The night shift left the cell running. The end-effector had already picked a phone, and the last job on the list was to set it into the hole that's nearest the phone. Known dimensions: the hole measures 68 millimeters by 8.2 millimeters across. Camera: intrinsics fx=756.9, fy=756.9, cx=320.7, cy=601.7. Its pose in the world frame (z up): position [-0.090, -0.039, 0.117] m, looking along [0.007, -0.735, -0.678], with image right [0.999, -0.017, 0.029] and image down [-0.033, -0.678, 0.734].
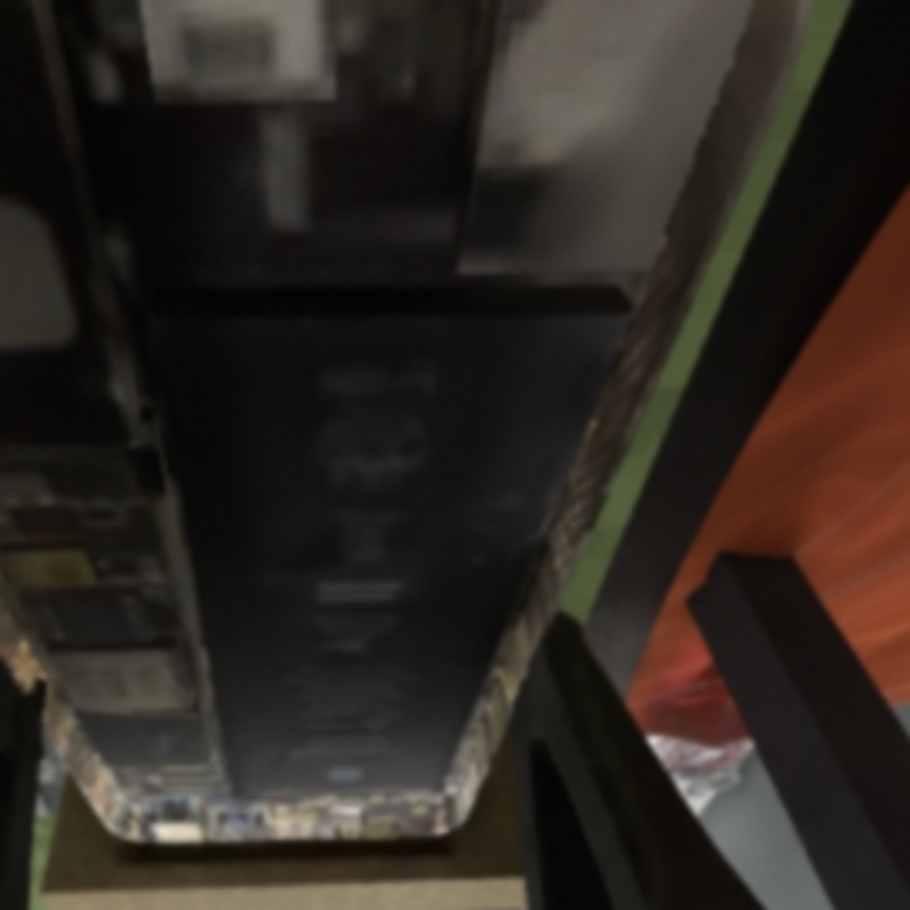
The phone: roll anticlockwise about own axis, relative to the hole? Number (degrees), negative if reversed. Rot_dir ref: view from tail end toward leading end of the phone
0

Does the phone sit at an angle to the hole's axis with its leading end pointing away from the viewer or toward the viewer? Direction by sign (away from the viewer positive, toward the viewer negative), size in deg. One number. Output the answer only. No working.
+7

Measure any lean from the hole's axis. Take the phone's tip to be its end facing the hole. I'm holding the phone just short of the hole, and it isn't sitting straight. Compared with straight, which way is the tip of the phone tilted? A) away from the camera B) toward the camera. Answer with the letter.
A

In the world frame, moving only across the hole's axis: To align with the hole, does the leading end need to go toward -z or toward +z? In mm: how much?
2 mm +z

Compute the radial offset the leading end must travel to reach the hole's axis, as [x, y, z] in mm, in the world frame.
[0.2, 0.0, 1.6]

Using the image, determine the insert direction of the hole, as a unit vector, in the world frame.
[-0.01, -1.00, 0.00]
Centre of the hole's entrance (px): (289, 839)
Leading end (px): (288, 826)
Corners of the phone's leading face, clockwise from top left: (146, 815), (431, 808), (434, 838), (142, 845)
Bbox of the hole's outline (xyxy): [112, 815, 466, 865]
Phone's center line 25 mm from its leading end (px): (283, 774)
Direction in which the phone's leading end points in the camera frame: [0.00, 0.59, 0.81]
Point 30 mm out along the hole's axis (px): (283, 759)
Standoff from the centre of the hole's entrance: 2 mm
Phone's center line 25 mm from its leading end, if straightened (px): (283, 759)
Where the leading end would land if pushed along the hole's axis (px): (289, 832)
